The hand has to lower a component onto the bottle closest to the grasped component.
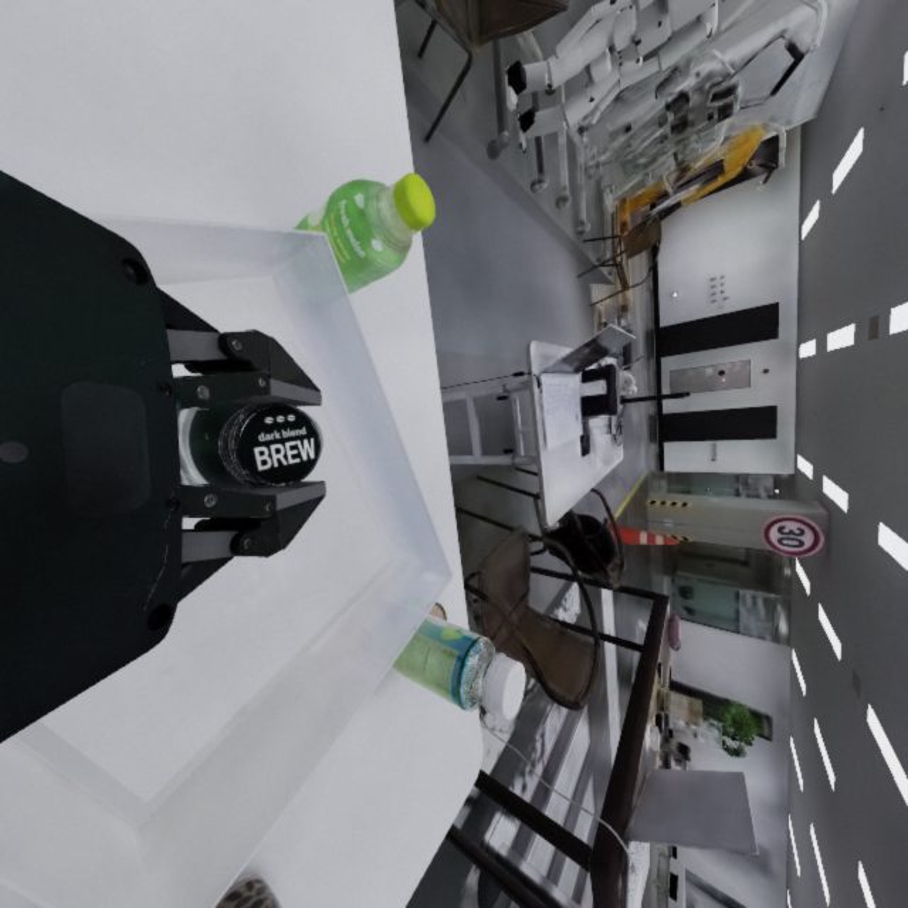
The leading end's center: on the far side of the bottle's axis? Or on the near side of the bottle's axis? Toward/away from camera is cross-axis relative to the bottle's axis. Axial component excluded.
near side
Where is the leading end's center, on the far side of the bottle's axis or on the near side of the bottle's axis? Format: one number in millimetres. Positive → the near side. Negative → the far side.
15.0
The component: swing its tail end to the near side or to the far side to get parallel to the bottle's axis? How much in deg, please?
near side, 1°
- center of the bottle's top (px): (292, 440)
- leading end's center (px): (264, 445)
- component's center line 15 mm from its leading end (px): (280, 444)
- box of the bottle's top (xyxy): [258, 407, 323, 473]
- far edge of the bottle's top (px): (323, 438)
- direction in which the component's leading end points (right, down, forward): [-0.81, 0.00, 0.59]
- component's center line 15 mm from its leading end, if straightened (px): (279, 444)
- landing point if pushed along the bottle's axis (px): (261, 445)
